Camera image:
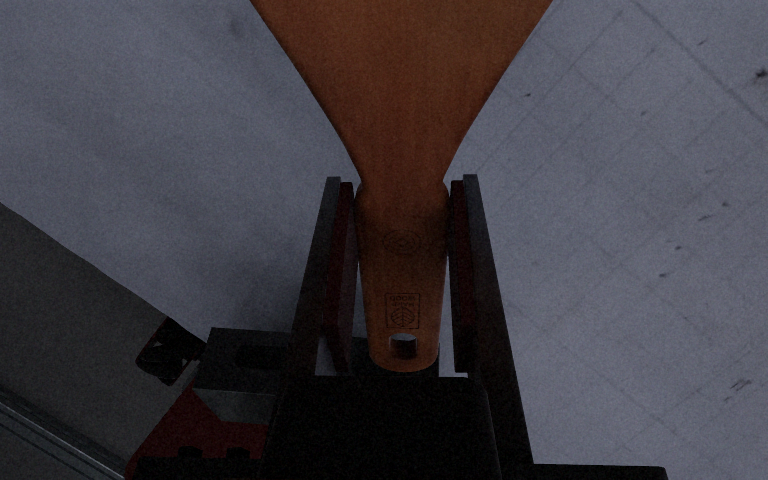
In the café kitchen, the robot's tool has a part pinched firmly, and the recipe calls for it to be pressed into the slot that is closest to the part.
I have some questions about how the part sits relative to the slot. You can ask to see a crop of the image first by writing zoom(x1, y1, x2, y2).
zoom(300, 210, 520, 430)
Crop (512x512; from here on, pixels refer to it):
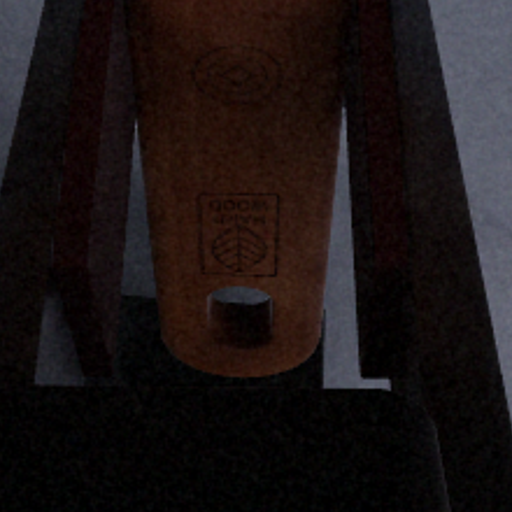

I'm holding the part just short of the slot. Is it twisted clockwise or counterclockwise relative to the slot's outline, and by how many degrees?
Counterclockwise, 2.7 degrees.

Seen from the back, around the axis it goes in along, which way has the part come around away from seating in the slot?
Counterclockwise

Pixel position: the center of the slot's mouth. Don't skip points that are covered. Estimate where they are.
(199, 363)

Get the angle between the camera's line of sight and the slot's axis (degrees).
22.6

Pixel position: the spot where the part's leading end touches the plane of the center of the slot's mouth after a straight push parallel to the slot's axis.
(240, 363)

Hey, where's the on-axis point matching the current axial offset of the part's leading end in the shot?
(198, 359)

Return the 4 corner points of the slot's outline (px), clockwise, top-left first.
(124, 330), (279, 341), (276, 396), (117, 385)

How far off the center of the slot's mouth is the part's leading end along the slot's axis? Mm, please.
1.6 mm

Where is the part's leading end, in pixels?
(240, 359)

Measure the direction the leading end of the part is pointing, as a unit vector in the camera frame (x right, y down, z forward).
[0.03, 0.65, 0.76]

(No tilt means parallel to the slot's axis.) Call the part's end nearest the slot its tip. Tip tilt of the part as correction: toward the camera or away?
As correction, the tip should be tilted 4.0° away from the camera.

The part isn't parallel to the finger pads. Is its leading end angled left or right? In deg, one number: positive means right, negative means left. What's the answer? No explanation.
-1.2

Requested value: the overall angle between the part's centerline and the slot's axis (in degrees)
4.0
